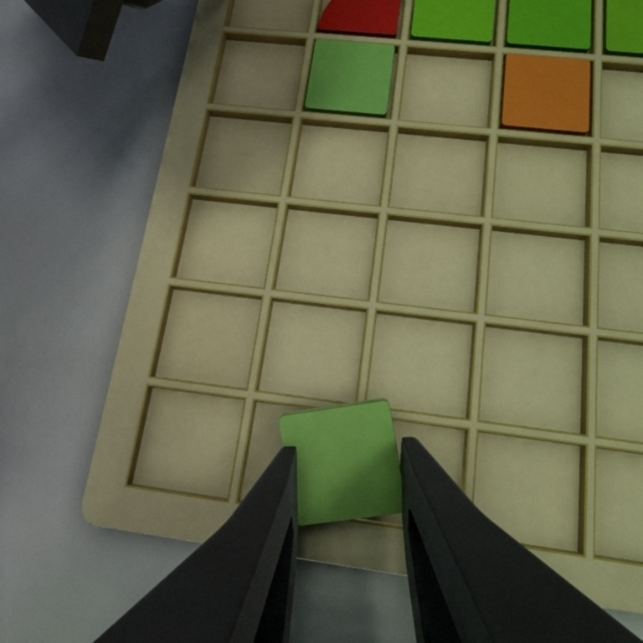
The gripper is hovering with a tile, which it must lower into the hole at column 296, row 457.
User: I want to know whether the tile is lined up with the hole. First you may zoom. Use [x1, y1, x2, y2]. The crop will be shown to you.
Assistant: [150, 300, 490, 640]
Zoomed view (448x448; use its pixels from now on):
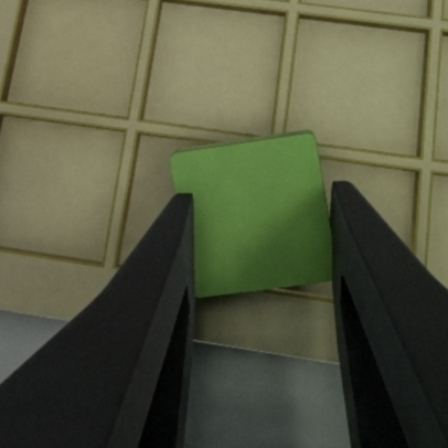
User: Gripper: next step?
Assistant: Tilt the tile's tail end 3 degrees right and 15 degrees toward the top of the picture, pivoting on its leading end. Twist it 16 degrees clockwise, as seen from its tail end. Shift the tile 12.0 mm left. Then push it straight in.
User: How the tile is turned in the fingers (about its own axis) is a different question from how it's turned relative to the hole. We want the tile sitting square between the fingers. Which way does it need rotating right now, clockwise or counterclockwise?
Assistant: It needs rotating clockwise, by 9°.
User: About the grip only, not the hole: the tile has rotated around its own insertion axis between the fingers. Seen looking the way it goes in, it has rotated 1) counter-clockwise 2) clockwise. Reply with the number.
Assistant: 1
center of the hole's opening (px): (193, 207)
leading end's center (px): (254, 210)
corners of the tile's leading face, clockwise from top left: (172, 149), (314, 127), (338, 272), (195, 290)
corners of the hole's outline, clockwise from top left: (137, 132), (269, 150), (252, 287), (115, 266)
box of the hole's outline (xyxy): [115, 132, 269, 287]
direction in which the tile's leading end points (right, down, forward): [0.11, -0.02, 0.99]
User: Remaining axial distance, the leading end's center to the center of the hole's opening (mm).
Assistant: Can't tell exactly from nearly end-on: roughly 11 to 26 mm. A side view would settle it.
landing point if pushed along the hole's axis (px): (255, 208)
